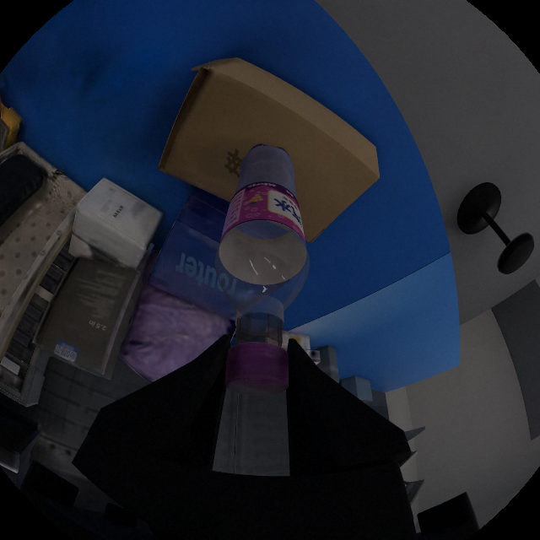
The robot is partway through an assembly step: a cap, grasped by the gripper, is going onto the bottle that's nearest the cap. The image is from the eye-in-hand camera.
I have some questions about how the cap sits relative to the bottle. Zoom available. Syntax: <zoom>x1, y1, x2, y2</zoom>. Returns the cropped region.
<zoom>220, 300, 320, 400</zoom>
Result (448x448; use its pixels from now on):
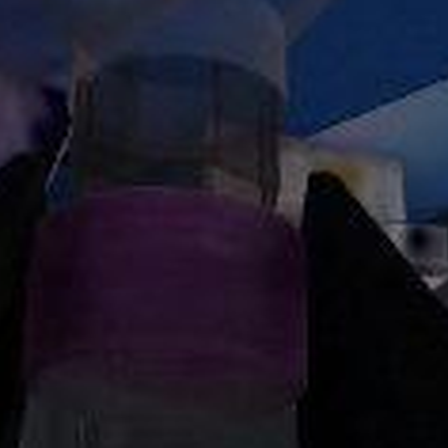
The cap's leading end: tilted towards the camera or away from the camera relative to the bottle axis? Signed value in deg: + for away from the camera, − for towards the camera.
5
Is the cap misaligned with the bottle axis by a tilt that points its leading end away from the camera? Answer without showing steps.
Yes
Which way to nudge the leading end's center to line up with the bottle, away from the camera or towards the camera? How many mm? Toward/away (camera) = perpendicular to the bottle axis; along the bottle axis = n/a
Away, 0.3 mm
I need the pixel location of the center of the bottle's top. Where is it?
[173, 202]
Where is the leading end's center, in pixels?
[169, 250]
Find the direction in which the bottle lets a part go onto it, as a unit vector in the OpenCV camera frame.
[0.01, -0.74, 0.67]
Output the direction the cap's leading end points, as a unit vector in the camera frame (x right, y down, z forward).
[0.01, -0.68, 0.73]
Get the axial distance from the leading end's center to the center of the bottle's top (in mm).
6.0 mm
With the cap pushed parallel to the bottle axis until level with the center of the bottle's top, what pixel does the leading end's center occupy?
[170, 201]
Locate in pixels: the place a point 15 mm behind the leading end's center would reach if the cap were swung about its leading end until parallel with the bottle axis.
[164, 381]
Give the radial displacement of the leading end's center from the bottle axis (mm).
0.4 mm
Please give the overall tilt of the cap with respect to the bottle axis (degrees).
5 degrees
